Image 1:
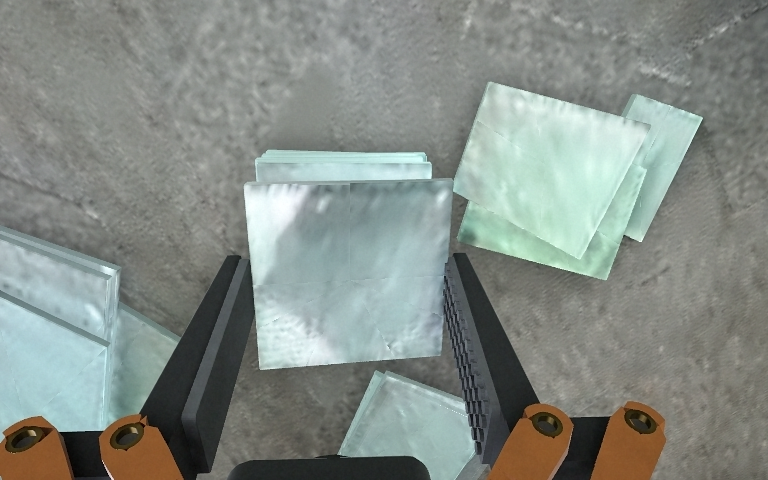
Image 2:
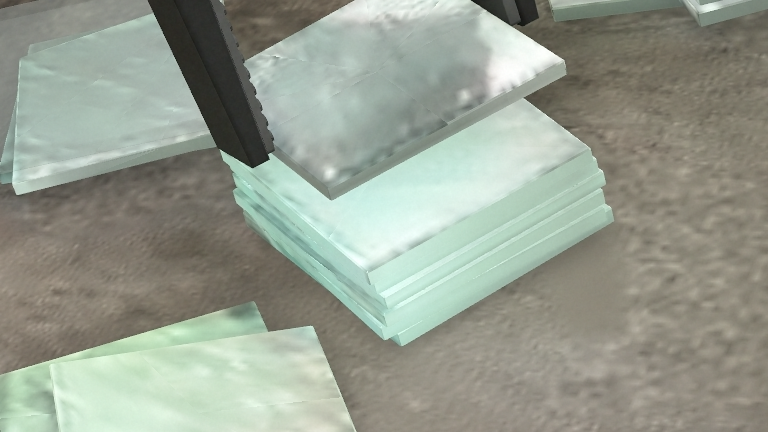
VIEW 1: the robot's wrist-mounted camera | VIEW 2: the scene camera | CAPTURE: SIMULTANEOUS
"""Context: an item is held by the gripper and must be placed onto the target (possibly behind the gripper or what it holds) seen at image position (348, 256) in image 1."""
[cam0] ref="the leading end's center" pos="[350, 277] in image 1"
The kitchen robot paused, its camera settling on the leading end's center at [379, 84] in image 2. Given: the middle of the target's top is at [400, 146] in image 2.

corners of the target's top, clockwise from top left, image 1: [255, 162], [436, 162], [428, 338], [268, 341]
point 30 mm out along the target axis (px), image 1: [347, 291]
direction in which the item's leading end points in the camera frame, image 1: [-0.04, -0.38, 0.92]
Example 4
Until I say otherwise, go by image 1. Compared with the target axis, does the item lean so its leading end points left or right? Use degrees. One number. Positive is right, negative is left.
1
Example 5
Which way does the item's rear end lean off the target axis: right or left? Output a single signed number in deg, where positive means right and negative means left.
-1
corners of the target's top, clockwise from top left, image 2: [218, 146], [434, 31], [591, 145], [361, 273]
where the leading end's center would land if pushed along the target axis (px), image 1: [350, 257]
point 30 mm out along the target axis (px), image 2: [370, 42]
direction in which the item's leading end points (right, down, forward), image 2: [0.24, 0.81, 0.53]
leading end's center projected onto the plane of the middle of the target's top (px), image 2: [397, 147]
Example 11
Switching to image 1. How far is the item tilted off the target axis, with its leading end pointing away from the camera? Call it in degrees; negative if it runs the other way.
-3
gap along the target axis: 18.5 mm
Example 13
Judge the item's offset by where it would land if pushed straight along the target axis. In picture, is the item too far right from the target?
Yes
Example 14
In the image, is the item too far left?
No
